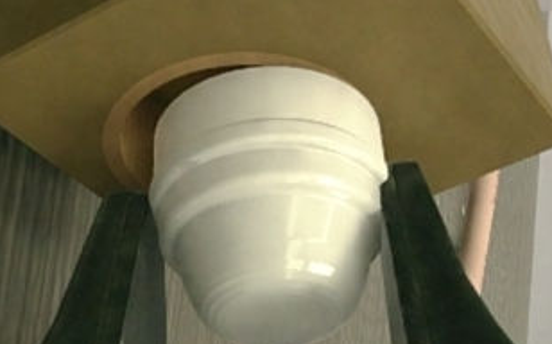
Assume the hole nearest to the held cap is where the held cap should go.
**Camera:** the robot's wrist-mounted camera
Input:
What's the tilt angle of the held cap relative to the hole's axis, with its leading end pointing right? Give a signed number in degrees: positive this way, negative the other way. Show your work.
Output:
Leading end at (267, 138)
30 mm back along its center line: (277, 320)
If it were straight, that would be at (274, 318)
The difference has a component of 3.1 px right
At about 7.56 px/mm, that's 3.1 / 7.56 = 0.4 mm
Its rear end leans asin(0.4 / 30) = 1° that way, so its leading end points left
Answer: -1
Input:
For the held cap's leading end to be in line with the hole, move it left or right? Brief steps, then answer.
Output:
Leading end at (267, 138), hole at (242, 145)
Gap along the axis ≈ 0.5 mm
Pushed straight in, it lands at (267, 135)
Its miss has a component of 25.3 px right
Scale that way ≈ 6.61 px/mm
Offset = 25.3 / 6.61 = 3.8 mm
Answer: Left
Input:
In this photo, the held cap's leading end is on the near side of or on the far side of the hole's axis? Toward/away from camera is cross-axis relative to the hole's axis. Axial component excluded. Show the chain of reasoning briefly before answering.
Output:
Leading end at (267, 138), hole at (242, 145)
Gap along the axis ≈ 0.5 mm
Pushed straight in, it lands at (267, 135)
Its miss has a component of 8.7 px to the near side
Scale that way ≈ 4.09 px/mm
Offset = 8.7 / 4.09 = 2.1 mm
Answer: Near side
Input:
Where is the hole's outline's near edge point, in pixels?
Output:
(238, 64)
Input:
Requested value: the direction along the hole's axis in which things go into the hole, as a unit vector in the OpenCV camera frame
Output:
[-0.04, -0.71, 0.70]
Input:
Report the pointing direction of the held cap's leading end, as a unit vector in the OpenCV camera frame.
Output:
[-0.06, -0.73, 0.69]
